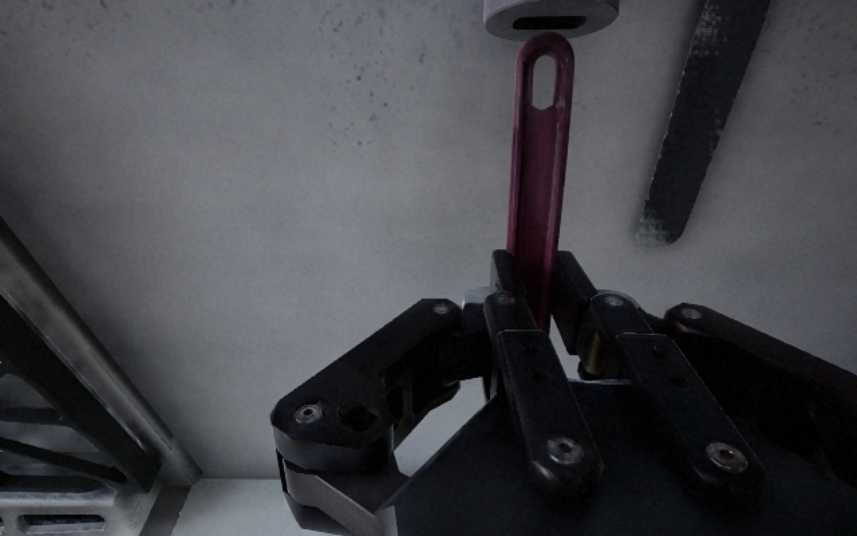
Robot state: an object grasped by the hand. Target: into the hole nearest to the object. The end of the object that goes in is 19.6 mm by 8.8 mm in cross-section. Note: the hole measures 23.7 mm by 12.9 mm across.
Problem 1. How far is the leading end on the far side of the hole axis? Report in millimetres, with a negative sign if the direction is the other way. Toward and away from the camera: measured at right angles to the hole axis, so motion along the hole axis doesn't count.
1.6
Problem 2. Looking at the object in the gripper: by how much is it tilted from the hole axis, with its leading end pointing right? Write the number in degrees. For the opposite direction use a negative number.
1
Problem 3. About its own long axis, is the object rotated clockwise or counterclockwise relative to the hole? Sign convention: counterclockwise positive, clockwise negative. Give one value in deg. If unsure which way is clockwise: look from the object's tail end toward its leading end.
8
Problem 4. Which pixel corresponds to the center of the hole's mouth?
(548, 23)
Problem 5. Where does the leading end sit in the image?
(546, 32)
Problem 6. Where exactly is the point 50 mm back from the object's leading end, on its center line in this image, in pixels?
(537, 184)
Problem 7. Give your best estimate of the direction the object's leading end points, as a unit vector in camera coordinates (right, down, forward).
[0.02, -0.98, -0.19]
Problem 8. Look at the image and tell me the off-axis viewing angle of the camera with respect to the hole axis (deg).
73 degrees
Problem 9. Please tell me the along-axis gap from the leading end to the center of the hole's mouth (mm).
2.3 mm
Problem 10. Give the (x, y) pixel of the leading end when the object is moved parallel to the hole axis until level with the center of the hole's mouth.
(547, 24)
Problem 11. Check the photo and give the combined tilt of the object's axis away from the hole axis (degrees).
1 degree
